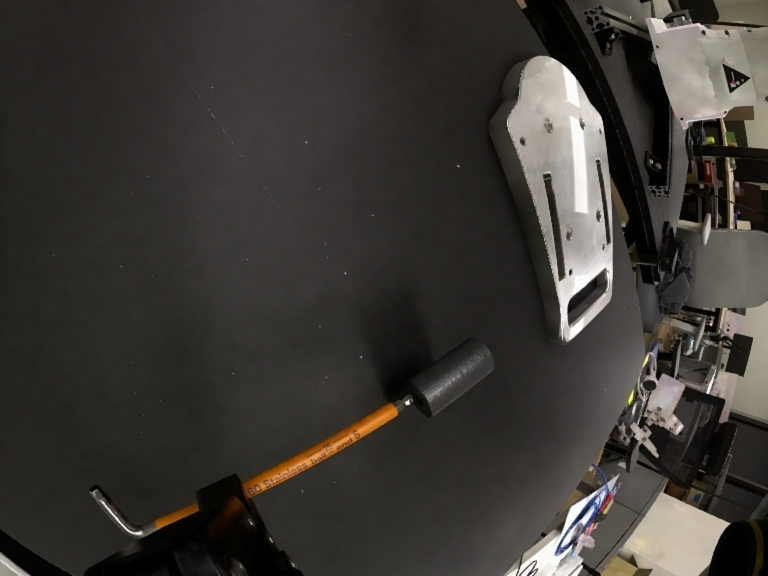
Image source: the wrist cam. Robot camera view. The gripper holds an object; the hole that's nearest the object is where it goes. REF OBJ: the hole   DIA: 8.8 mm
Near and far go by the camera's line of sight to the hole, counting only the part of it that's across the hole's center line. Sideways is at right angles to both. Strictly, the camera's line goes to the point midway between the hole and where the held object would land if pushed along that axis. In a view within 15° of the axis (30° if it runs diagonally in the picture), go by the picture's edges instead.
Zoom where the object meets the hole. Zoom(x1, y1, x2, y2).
zoom(350, 350, 450, 450)
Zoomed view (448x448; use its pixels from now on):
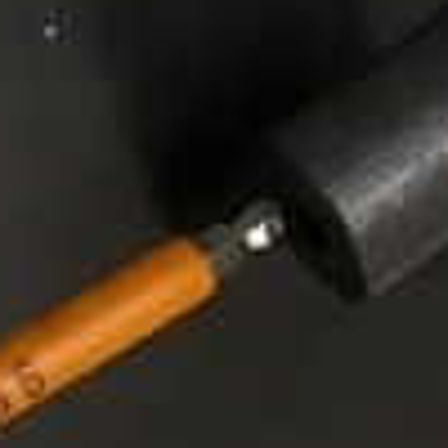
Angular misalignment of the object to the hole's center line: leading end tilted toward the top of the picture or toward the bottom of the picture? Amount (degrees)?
1° down
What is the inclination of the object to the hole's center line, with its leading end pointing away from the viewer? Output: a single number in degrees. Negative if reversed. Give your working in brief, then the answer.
If it were straight, the object would be seen about 75° from end-on
It's seen about 65° from end-on
Its rear end leans 75 - 65 = 10° toward the viewer, so its leading end points away from the viewer
Answer: 10
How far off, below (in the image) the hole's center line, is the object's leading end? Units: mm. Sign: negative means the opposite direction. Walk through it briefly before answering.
Leading end at x=274, y=213, hole at x=304, y=222
Gap along the axis ≈ 2.7 mm
Pushed straight in, it lands at x=293, y=201
Its miss has a component of 24.4 px toward the top of the picture
Scale that way ≈ 8.44 px/mm
Offset = 24.4 / 8.44 = 2.9 mm
Answer: -2.9
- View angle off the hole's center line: 74°
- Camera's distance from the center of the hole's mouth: 17.7 cm
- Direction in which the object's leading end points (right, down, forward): [0.80, -0.34, 0.50]
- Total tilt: 10°
